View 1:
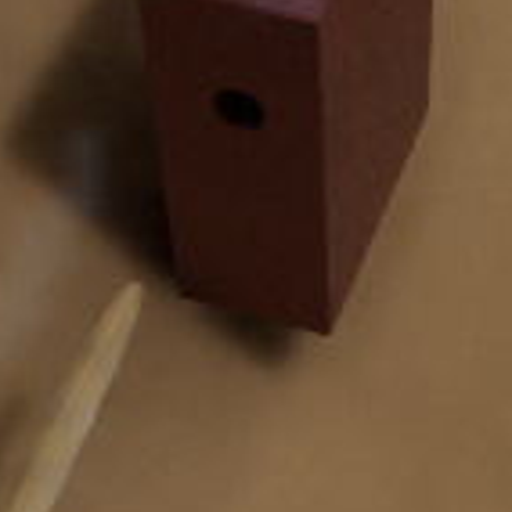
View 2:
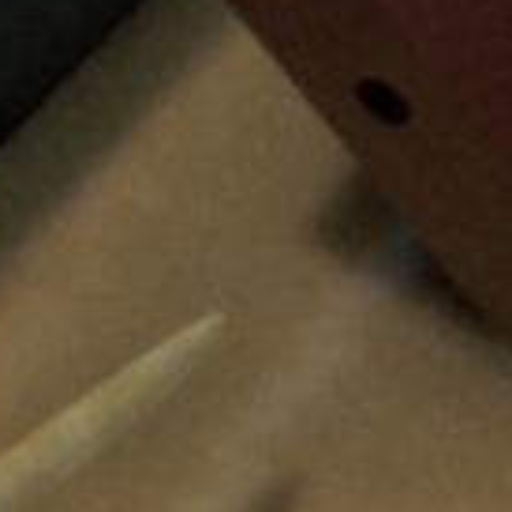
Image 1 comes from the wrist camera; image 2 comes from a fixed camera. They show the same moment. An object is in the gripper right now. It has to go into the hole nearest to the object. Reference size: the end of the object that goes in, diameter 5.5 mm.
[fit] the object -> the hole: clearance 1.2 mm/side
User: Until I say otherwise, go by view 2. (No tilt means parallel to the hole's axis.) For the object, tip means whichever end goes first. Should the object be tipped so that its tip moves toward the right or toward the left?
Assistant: Its tip should move toward the left.
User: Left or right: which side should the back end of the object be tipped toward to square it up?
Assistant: Right
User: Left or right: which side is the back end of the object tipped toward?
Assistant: Left
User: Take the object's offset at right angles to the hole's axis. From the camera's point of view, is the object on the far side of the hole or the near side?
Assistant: The far side
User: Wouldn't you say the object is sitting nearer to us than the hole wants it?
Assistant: No
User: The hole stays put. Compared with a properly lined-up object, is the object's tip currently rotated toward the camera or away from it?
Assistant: The tip is rotated 12° away from the camera.
